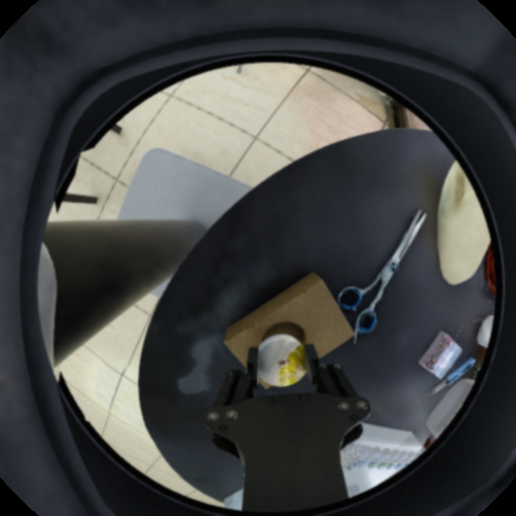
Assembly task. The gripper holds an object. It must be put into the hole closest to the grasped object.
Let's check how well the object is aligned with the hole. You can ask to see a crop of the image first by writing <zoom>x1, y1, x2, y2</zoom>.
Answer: <zoom>240, 290, 360, 410</zoom>
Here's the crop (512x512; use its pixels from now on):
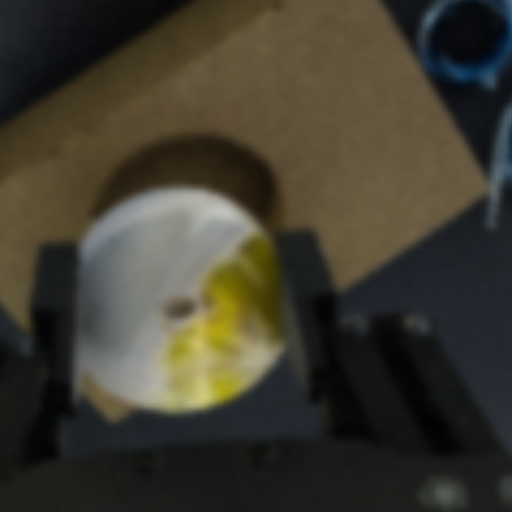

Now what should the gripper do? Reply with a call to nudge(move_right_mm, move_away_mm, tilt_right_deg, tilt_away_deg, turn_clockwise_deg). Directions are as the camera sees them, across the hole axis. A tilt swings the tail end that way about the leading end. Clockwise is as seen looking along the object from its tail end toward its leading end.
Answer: nudge(6.0, -2.2, 0, 15, 0)

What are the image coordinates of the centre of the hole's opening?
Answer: (189, 220)

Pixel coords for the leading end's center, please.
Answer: (175, 284)

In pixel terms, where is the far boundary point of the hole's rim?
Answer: (207, 297)

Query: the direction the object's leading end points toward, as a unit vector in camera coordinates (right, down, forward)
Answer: [0.04, 0.10, 0.99]

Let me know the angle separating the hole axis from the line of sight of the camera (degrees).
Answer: 31 degrees

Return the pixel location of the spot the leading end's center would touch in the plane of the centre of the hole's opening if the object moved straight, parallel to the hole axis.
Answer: (164, 236)
